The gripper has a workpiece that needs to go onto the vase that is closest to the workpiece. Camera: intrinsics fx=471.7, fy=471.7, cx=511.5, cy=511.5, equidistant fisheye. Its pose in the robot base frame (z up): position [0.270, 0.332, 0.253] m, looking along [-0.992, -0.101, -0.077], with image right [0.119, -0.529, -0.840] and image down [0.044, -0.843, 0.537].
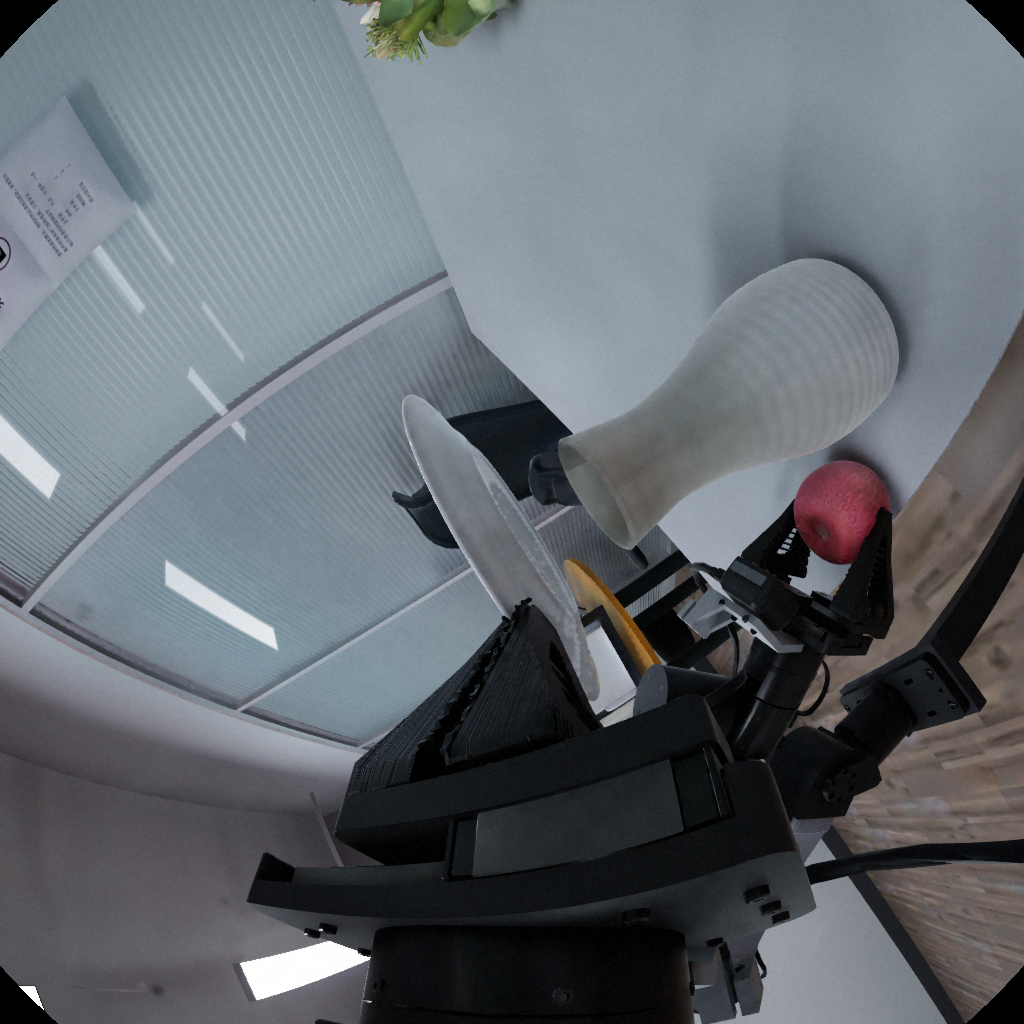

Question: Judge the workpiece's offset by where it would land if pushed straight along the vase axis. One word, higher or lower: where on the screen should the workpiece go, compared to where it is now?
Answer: lower

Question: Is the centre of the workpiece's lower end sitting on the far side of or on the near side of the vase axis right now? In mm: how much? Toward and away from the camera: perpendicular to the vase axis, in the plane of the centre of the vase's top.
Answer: Far side, 1.3 mm

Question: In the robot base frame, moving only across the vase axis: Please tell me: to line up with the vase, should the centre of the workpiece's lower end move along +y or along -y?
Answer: -y

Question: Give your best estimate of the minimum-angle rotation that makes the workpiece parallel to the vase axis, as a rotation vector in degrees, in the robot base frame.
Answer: [-1, 11, 0]

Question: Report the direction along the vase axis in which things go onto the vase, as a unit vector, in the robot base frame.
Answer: [0.00, 0.00, -1.00]

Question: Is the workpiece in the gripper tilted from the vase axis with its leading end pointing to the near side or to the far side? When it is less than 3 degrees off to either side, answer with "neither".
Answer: Near side

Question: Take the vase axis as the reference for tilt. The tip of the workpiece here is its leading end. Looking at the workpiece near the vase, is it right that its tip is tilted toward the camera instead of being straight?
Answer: Yes

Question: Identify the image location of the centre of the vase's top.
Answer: (593, 495)

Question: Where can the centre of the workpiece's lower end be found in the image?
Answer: (527, 532)

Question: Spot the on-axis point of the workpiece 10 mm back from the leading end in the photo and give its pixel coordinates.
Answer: (508, 543)

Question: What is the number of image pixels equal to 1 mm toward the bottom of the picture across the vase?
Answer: 2.2

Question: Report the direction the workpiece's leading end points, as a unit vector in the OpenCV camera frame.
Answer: [0.84, -0.53, -0.11]

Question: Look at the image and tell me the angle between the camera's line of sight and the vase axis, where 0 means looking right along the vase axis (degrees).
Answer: 76 degrees

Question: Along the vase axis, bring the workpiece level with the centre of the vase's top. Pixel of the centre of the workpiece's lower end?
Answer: (589, 491)

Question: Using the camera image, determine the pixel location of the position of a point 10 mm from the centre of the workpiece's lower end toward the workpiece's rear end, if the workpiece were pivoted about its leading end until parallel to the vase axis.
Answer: (508, 544)
